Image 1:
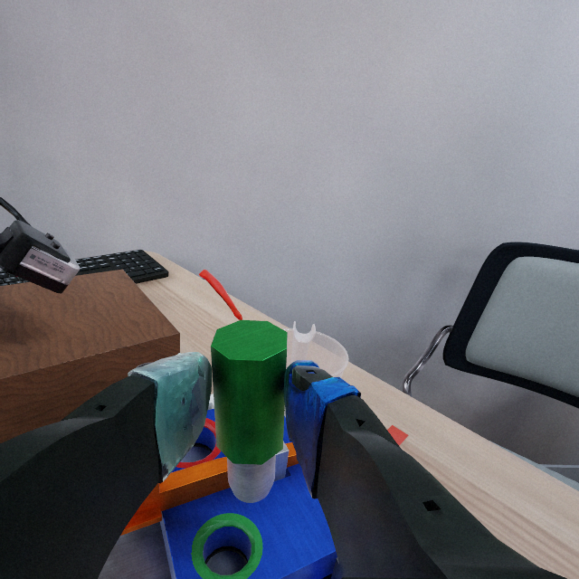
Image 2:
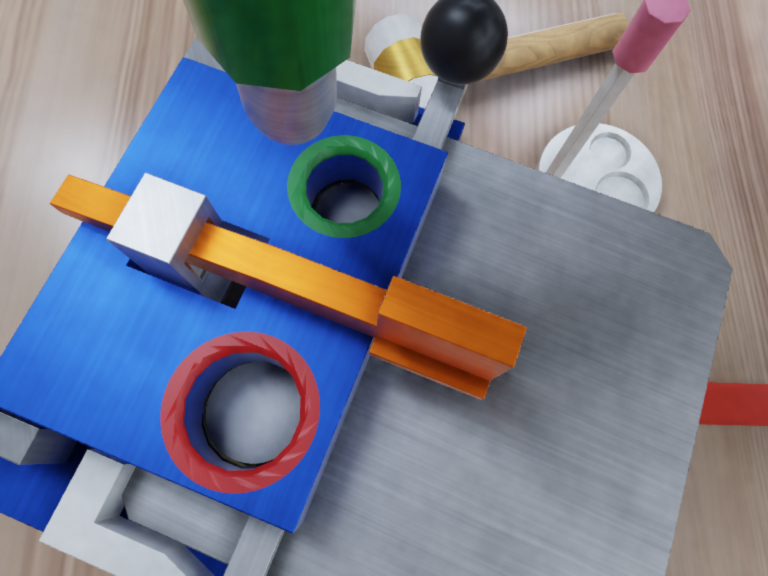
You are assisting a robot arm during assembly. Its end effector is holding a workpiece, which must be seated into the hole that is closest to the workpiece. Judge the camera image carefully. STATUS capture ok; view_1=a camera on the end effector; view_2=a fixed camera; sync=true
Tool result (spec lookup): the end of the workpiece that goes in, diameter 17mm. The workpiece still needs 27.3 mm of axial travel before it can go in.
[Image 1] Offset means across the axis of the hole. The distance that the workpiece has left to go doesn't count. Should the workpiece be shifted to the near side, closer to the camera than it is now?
Yes
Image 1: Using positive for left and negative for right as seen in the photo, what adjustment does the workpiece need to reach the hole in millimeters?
+7 mm
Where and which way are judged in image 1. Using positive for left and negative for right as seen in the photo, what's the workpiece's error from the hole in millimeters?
-7 mm
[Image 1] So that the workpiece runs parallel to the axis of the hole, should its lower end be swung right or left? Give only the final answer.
Left
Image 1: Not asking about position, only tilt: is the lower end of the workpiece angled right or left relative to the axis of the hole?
Right
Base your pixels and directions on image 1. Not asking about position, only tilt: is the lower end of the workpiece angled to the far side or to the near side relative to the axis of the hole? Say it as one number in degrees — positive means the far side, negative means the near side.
0
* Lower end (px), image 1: [251, 485]
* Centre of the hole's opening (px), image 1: [227, 546]
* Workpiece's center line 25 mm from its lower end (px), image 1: [251, 434]
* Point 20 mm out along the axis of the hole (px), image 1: [230, 512]
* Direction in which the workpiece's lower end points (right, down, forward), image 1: [-0.04, 0.91, 0.42]
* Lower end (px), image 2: [291, 111]
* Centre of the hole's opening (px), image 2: [344, 185]
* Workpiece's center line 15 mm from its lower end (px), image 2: [284, 60]
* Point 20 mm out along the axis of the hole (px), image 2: [339, 138]
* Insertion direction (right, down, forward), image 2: [-0.03, 0.29, 0.96]
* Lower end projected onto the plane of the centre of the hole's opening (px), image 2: [307, 180]
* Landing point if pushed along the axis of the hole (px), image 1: [246, 532]
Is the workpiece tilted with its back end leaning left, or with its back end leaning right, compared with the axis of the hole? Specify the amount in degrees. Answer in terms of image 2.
Right, 3°
